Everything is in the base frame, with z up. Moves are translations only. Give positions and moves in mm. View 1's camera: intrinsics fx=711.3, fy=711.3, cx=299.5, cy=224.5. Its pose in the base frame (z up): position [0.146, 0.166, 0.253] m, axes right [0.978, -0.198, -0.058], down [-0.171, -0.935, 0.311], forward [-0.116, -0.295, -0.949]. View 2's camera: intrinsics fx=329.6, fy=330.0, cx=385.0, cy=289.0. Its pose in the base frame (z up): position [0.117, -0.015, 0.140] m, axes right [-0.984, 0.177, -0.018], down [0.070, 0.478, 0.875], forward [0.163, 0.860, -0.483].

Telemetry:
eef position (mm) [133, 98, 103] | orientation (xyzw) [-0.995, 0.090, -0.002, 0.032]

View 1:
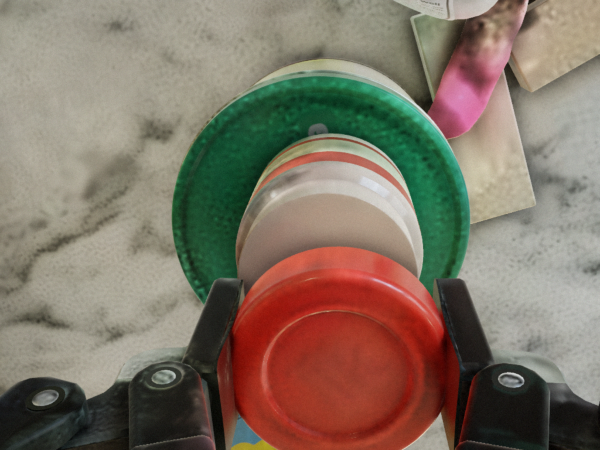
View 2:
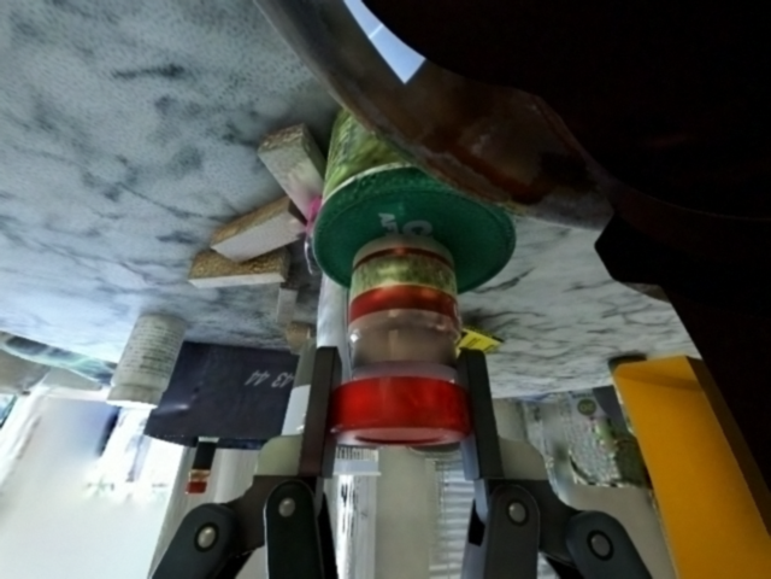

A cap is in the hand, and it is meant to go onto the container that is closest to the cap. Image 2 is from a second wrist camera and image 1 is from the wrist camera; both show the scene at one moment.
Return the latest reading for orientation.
[-0.995, 0.090, -0.002, 0.032]

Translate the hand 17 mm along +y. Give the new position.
[133, 115, 103]
